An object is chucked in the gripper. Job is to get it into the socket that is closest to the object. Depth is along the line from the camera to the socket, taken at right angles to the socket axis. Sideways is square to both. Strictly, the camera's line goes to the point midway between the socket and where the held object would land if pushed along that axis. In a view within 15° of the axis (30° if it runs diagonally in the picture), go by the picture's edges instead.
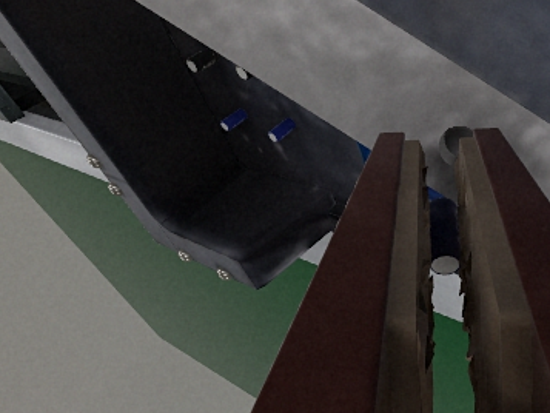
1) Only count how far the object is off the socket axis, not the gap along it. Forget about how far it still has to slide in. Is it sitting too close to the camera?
No
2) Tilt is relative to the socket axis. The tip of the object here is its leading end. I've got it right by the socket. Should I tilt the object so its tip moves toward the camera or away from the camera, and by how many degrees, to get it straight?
Tip away from the camera, 21°
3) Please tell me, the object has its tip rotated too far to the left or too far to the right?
Too far to the left.
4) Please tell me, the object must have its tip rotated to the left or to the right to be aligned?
To the right.
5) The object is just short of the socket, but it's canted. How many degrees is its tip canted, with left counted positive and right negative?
+19°
